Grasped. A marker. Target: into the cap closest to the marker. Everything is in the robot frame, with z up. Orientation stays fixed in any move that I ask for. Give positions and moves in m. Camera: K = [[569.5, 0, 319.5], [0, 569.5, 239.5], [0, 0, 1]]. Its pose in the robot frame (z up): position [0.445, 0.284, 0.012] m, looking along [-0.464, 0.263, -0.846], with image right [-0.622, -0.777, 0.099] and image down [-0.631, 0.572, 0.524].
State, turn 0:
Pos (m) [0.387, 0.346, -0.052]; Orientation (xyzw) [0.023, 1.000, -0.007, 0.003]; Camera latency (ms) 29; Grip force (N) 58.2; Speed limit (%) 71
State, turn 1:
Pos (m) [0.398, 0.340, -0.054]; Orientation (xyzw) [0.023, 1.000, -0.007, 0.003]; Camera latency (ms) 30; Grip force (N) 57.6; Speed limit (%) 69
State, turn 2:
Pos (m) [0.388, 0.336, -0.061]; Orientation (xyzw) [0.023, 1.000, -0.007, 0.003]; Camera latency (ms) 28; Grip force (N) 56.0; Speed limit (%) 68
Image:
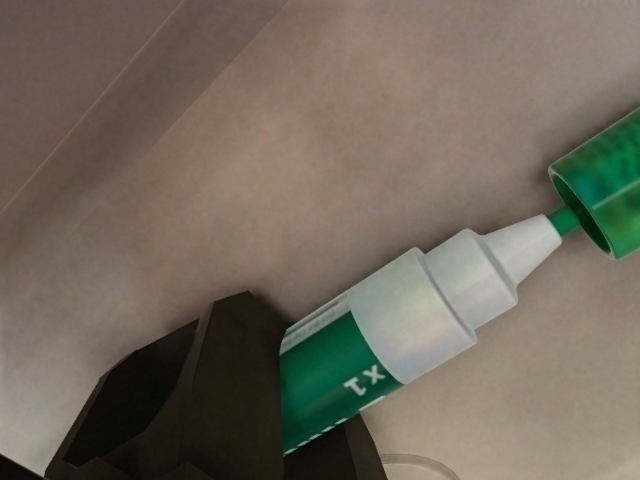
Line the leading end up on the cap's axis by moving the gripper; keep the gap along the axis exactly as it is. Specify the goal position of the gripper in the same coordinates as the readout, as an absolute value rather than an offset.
[0.386, 0.336, -0.062]
